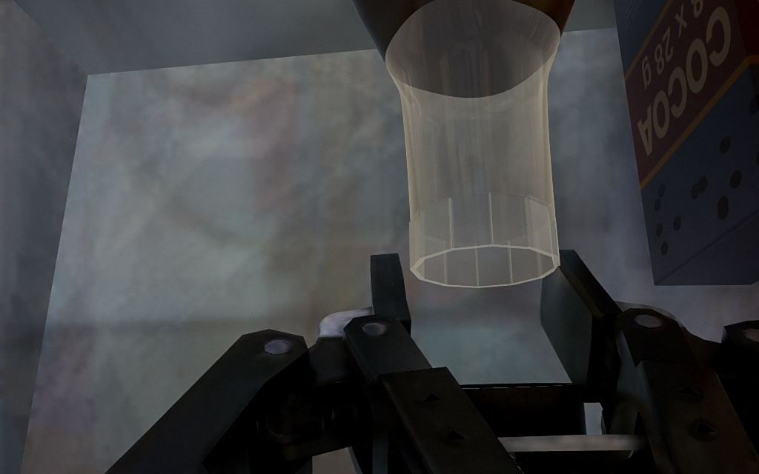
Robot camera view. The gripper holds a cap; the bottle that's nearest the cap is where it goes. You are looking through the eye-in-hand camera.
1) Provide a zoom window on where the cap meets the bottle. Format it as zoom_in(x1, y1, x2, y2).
zoom_in(370, 120, 680, 430)
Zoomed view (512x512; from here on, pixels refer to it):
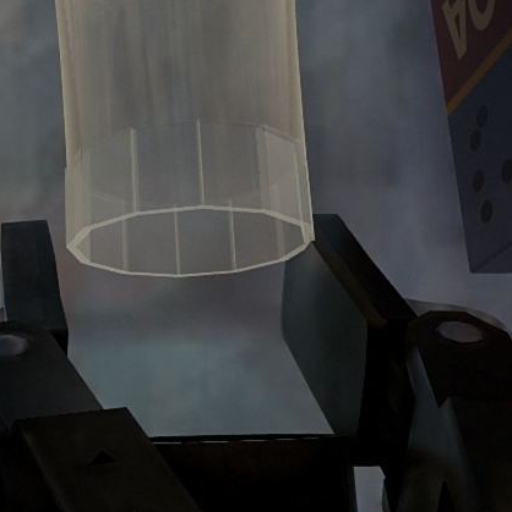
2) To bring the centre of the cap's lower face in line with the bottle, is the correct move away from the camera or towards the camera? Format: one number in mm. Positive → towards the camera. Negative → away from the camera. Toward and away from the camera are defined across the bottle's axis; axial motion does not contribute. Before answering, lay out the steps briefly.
Leading end at x=196, y=437, bottle at x=189, y=245
Gap along the axis ≈ 26.9 mm
Pushed straight on, it lands at x=186, y=249
Its miss has a component of 4.3 px away from the camera
Scale that way ≈ 1.91 px/mm
Offset = 4.3 / 1.91 = 2.3 mm
=> 2.3
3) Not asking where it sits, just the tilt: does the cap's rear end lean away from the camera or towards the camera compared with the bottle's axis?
away
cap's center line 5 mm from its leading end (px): x=198, y=474
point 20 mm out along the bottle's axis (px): x=197, y=384
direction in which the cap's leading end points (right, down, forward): [-0.03, -0.98, 0.20]
